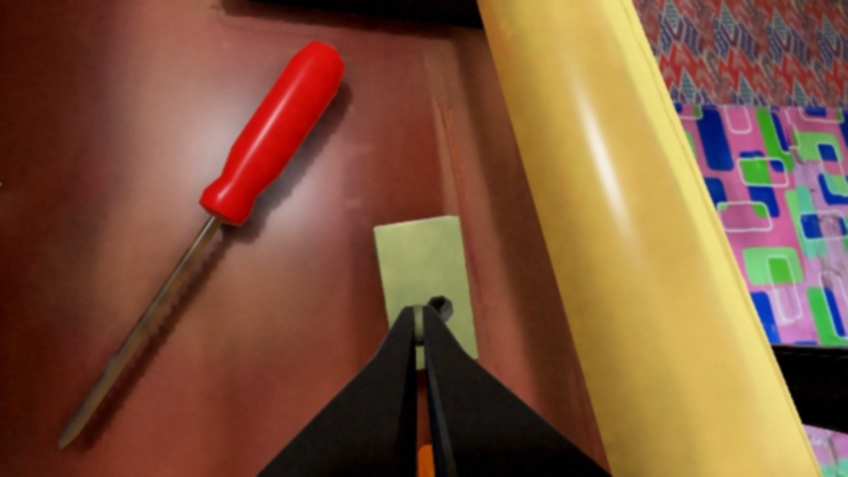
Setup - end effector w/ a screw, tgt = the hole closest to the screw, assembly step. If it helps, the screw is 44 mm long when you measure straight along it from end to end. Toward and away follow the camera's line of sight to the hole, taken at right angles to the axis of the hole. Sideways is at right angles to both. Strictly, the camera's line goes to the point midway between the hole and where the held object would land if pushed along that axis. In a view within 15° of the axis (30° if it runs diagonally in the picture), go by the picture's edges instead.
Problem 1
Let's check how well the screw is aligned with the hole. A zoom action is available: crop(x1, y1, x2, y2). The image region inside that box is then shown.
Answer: crop(350, 250, 490, 390)
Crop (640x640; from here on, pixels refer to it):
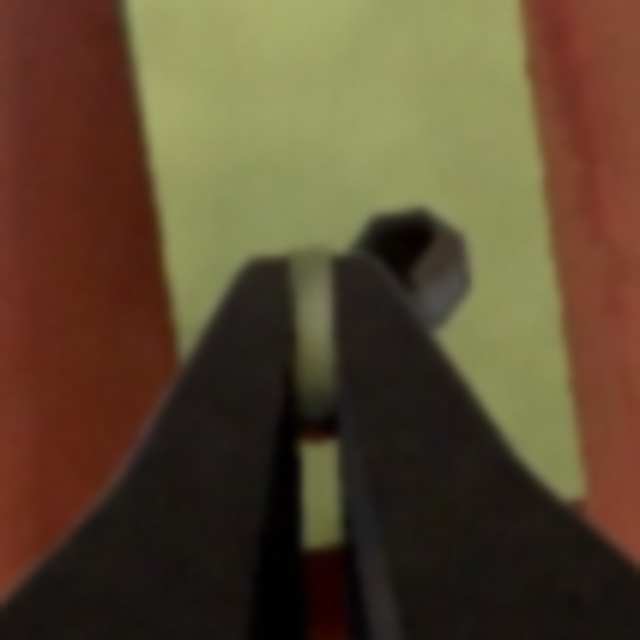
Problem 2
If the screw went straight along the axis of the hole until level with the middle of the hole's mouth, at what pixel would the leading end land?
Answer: (314, 288)
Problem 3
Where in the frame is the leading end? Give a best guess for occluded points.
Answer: (314, 290)
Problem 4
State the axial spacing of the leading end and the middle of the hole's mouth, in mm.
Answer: 1 mm
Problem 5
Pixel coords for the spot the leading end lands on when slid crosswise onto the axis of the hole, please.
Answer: (408, 274)
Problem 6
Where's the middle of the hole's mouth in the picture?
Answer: (407, 272)
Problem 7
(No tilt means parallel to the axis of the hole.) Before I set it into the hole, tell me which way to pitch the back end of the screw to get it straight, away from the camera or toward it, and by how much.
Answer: Away from the camera by 8°
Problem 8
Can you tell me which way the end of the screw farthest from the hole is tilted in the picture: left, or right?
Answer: Left
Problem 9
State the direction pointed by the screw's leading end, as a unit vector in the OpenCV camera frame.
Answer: [-0.02, 0.02, 1.00]
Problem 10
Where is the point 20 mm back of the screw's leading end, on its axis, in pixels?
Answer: (315, 339)
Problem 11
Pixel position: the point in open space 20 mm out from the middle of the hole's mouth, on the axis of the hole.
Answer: (446, 347)
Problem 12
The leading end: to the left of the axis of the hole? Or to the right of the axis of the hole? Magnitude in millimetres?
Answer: Left, 8 mm
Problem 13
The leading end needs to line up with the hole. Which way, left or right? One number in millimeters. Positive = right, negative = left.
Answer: 8
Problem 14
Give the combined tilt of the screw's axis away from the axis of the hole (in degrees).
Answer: 8°
